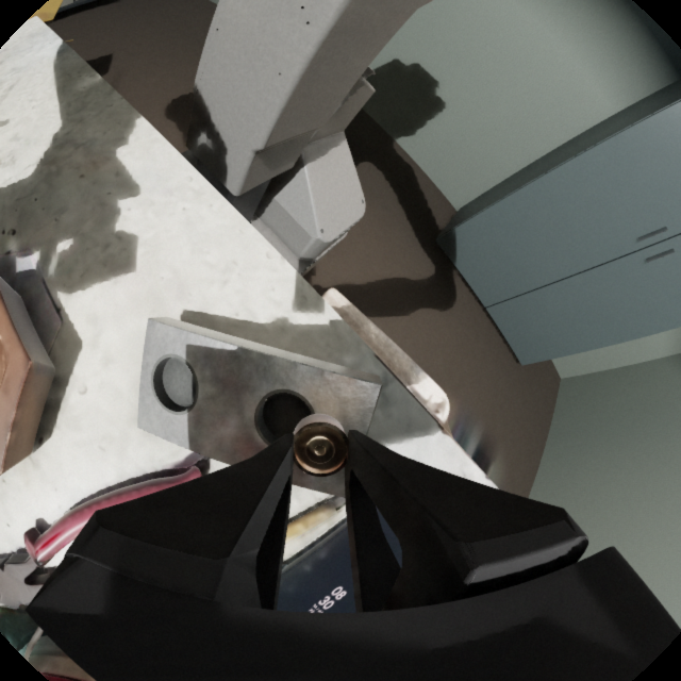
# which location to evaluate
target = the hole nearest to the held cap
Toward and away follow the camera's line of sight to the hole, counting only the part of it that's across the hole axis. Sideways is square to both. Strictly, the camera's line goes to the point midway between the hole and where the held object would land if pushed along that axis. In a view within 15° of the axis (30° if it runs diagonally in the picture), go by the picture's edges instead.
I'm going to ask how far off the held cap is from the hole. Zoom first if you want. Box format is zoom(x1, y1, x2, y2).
zoom(250, 310, 450, 510)
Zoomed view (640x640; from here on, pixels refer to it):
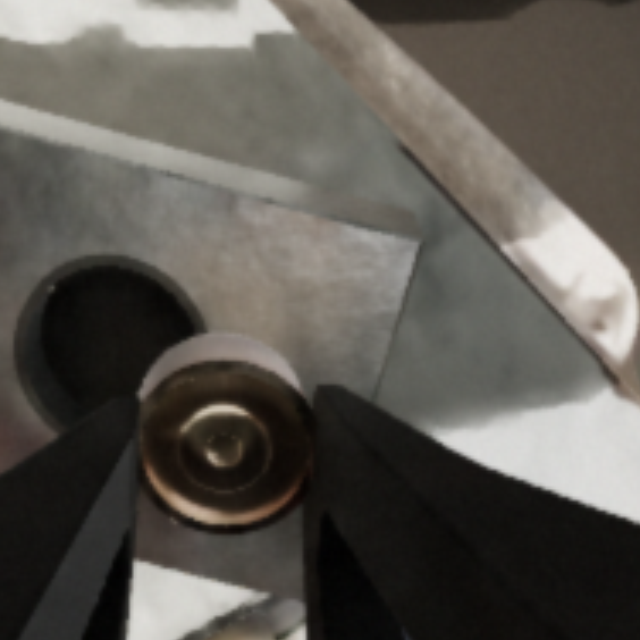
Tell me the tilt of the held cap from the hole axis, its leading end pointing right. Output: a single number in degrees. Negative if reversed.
-4
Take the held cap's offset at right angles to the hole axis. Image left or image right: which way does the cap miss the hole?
Image right
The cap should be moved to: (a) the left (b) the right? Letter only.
a
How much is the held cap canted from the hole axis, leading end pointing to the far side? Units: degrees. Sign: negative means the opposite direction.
3
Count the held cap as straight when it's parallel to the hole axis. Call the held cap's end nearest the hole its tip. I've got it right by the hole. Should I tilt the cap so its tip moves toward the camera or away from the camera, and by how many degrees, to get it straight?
Tip toward the camera, 3°
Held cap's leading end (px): (221,415)
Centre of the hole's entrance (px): (111,359)
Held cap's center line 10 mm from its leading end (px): (221,452)
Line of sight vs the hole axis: 24°
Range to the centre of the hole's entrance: 12.9 cm
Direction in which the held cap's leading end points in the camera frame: [-0.06, -0.08, 1.00]
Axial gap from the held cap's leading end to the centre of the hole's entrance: 15 mm
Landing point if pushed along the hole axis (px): (232,366)
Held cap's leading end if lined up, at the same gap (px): (84,406)
